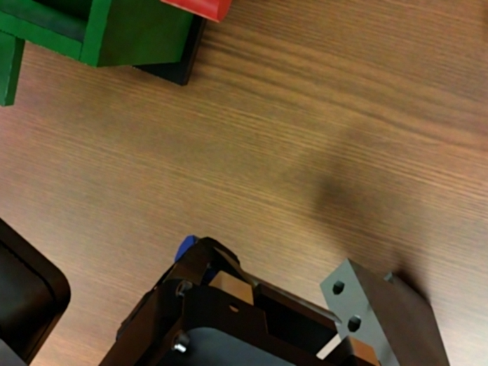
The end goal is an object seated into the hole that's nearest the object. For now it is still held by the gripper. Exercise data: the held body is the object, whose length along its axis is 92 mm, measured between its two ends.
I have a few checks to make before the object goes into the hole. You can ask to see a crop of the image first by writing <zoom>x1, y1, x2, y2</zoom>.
<zoom>310, 266, 410, 366</zoom>
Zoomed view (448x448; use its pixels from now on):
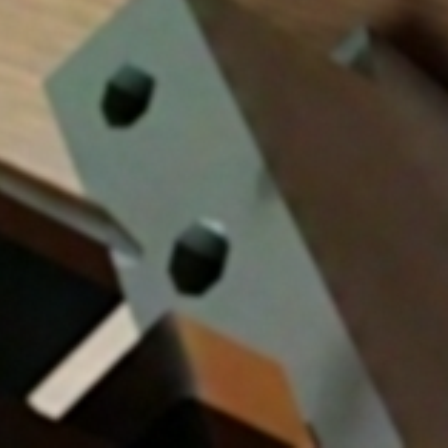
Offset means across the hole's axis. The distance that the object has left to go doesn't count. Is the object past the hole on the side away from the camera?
No
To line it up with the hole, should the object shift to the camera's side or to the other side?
the other side
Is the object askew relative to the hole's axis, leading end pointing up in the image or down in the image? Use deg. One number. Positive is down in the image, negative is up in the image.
-2
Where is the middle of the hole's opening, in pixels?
(198, 258)
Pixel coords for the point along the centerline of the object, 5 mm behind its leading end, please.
(104, 241)
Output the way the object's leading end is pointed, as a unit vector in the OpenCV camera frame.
[0.81, 0.44, 0.38]
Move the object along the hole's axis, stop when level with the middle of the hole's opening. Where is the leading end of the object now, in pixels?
(211, 293)
